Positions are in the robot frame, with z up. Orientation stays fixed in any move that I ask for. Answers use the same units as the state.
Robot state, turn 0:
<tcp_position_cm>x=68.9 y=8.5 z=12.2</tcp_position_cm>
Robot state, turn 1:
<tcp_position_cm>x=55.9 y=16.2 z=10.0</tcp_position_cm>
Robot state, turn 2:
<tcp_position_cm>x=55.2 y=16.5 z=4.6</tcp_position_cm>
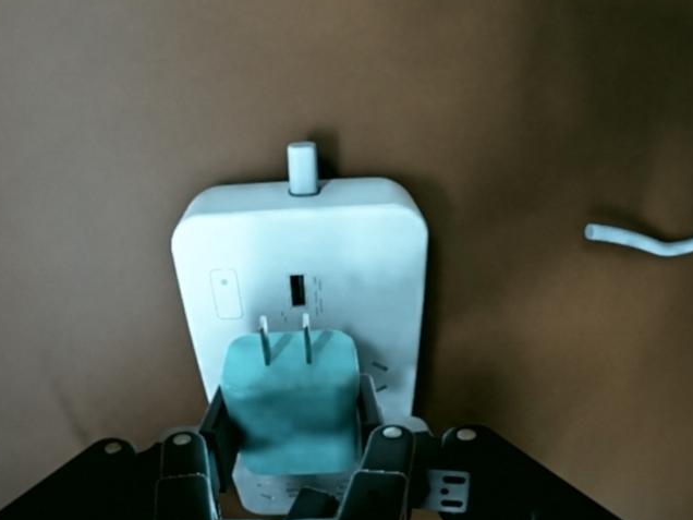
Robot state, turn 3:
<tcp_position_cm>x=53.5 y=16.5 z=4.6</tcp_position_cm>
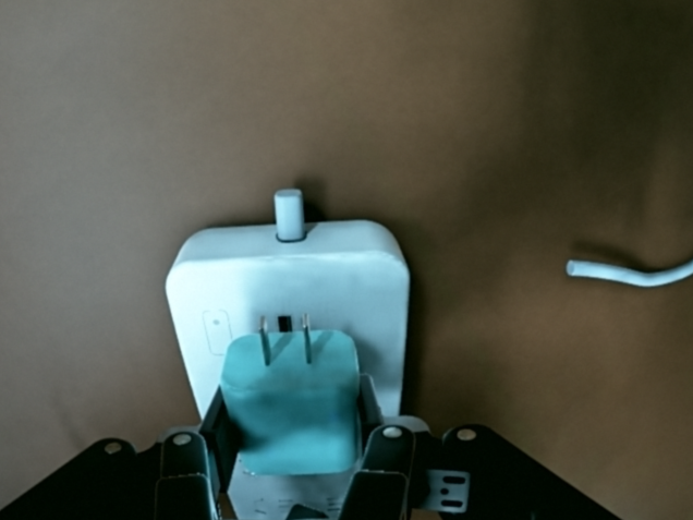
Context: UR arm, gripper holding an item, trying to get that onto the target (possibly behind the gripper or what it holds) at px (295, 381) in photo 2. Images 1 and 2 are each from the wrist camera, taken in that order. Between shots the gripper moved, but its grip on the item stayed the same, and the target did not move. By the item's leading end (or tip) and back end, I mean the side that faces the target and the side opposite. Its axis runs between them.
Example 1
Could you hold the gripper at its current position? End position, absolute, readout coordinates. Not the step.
x=53.5 y=16.5 z=4.6

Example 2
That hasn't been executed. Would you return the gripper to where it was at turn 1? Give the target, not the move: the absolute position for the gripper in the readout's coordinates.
x=55.9 y=16.2 z=10.0
